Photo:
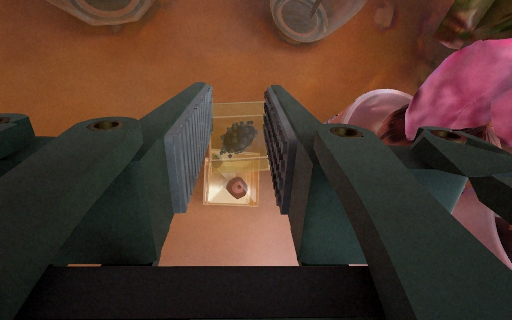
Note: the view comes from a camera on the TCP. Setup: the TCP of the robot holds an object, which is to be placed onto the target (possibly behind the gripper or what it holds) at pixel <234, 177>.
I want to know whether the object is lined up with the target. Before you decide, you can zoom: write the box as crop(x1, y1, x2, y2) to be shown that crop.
crop(120, 70, 300, 250)
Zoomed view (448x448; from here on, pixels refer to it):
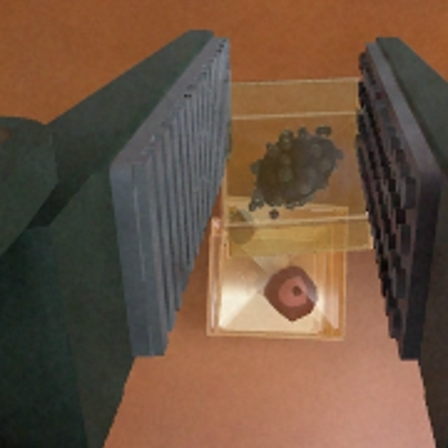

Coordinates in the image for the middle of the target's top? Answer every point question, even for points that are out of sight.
[284, 267]

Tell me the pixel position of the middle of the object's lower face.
[295, 182]

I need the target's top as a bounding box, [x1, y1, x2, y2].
[213, 193, 349, 341]

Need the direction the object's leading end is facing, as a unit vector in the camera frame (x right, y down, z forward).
[-0.06, 0.34, 0.94]

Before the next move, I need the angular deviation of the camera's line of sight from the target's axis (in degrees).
12°

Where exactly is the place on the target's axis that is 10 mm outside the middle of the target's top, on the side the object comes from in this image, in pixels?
[292, 261]

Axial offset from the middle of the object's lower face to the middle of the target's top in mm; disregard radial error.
Hard to tell when looking along the axis: probably 9 to 24 mm. A look from the side would help.

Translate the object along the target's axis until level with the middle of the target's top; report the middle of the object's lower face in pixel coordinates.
[281, 200]

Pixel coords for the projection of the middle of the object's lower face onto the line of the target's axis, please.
[298, 256]

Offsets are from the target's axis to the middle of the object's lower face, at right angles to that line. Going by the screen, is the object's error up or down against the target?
The error is up on the screen.

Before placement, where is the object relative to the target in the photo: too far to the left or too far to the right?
It's too far to the left.

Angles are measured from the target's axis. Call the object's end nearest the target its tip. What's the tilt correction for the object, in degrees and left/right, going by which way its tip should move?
11° left

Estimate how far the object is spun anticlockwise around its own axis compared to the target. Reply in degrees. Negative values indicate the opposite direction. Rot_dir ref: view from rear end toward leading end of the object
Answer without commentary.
+6

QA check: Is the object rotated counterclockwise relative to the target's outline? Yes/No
Yes

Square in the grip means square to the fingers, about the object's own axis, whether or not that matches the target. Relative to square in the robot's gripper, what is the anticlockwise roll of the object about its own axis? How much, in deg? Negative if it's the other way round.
+5

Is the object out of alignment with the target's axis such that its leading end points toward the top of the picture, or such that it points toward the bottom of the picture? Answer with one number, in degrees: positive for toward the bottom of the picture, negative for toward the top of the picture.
+8

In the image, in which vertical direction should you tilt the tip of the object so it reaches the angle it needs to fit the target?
Up
